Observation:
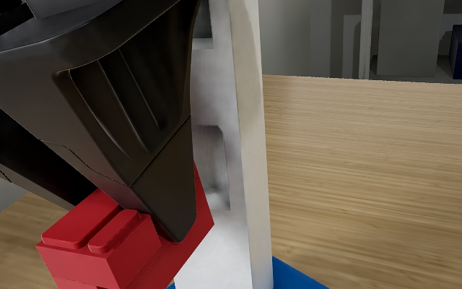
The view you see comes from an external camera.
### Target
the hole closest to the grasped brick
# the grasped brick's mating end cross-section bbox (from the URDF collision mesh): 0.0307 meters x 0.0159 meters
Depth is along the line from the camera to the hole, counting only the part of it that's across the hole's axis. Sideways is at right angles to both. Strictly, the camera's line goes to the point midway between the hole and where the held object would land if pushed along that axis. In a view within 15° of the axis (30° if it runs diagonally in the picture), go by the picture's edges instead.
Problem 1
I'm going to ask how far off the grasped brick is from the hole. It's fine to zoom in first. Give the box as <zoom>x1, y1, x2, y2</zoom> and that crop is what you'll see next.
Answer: <zoom>80, 39, 330, 289</zoom>
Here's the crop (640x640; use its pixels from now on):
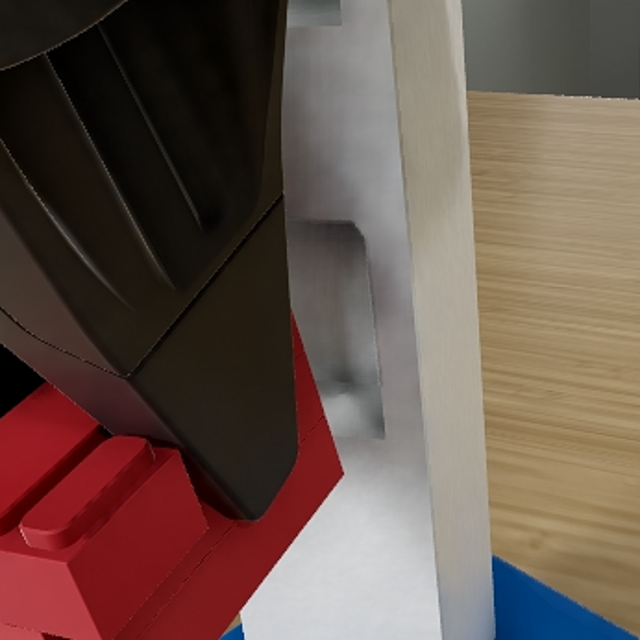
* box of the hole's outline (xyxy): [222, 216, 386, 439]
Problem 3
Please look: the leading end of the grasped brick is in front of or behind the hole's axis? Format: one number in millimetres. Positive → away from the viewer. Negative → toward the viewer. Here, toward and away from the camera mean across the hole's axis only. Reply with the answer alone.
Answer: 1
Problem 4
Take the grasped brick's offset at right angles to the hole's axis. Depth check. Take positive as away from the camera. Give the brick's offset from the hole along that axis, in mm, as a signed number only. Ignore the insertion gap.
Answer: +1
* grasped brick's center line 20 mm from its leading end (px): (170, 468)
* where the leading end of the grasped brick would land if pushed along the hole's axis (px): (289, 330)
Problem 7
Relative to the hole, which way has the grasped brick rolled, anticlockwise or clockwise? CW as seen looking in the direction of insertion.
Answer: anticlockwise
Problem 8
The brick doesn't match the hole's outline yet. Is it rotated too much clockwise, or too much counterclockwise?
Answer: It's rotated too much counterclockwise.
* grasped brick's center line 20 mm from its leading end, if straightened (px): (200, 469)
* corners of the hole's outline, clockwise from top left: (222, 216), (363, 220), (386, 439), (258, 428)
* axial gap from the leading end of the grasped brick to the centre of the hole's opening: 11 mm
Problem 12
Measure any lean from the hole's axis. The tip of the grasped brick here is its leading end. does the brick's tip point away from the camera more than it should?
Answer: no
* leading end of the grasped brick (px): (262, 372)
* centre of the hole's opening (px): (307, 332)
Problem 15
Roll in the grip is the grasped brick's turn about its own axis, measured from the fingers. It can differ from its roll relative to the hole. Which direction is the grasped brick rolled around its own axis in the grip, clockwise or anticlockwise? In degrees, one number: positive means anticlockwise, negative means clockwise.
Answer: -2
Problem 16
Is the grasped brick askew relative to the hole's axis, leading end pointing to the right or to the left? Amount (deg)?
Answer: right, 9°
